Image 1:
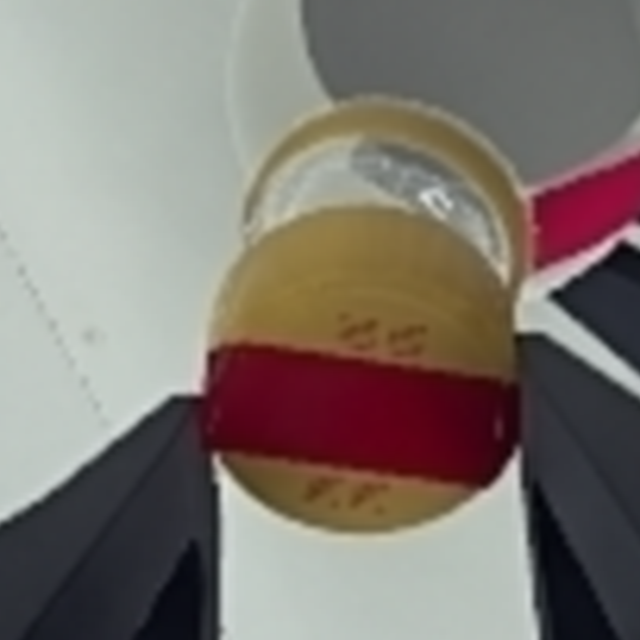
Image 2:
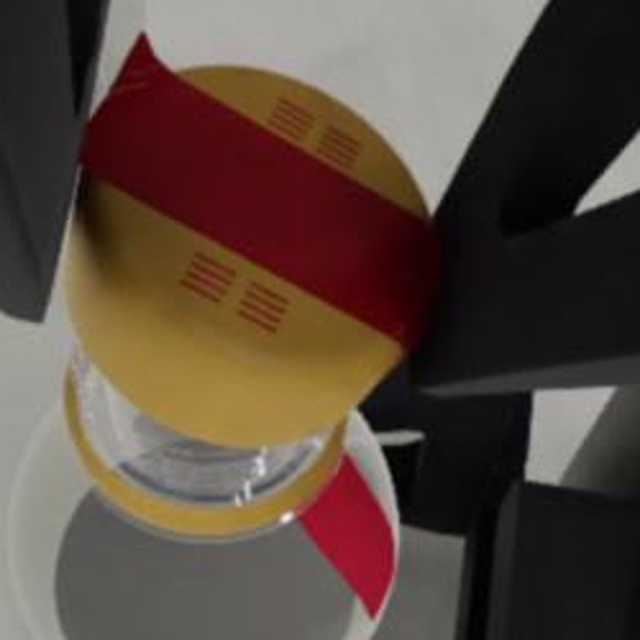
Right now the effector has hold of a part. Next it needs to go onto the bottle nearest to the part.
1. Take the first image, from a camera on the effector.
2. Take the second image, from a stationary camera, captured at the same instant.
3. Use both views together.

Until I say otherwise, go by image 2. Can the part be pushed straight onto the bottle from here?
Not yet. Swing the part's back end 13 deg left and 2 deg farther from the camera, pivoting on its leading end. Shift the part 2.2 mm left. Then slide it straight on.
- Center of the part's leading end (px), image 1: (362, 340)
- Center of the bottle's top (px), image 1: (353, 312)
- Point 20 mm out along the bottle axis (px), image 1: (304, 427)
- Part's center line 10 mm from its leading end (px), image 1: (363, 399)
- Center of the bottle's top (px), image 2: (210, 328)
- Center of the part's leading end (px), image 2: (235, 295)
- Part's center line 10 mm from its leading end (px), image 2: (267, 230)
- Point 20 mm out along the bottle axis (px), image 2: (213, 181)
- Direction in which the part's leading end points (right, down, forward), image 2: [-0.36, 0.32, 0.88]
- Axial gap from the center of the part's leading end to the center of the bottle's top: 5.5 mm
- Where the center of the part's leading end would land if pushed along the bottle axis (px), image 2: (232, 328)
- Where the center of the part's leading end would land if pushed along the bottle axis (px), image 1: (374, 311)
